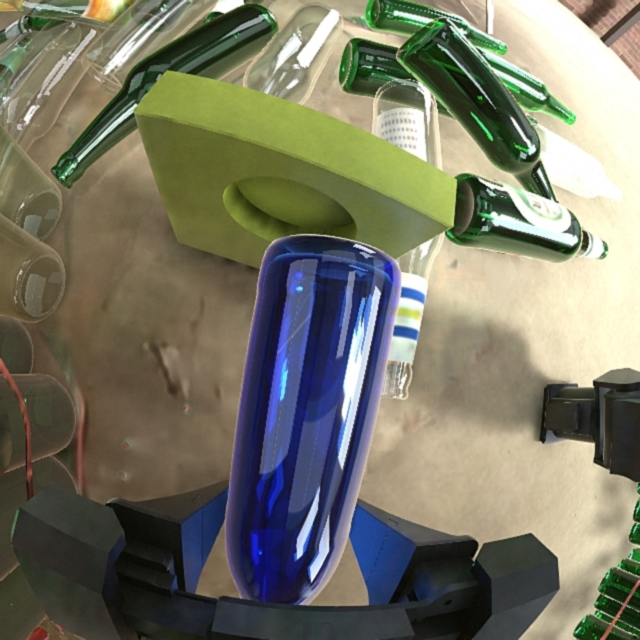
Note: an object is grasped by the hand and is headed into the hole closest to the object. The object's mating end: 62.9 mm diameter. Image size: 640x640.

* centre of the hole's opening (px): (288, 219)
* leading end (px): (335, 252)
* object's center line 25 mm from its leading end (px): (326, 307)
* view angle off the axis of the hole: 63 degrees
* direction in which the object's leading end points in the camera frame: [0.18, -0.98, 0.02]
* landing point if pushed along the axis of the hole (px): (340, 234)
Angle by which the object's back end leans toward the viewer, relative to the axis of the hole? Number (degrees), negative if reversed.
-10
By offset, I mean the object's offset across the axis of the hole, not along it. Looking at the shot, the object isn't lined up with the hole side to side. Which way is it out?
Right
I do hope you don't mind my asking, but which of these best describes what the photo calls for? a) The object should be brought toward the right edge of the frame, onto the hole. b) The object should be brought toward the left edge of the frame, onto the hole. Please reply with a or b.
b
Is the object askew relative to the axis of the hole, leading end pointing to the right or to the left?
left
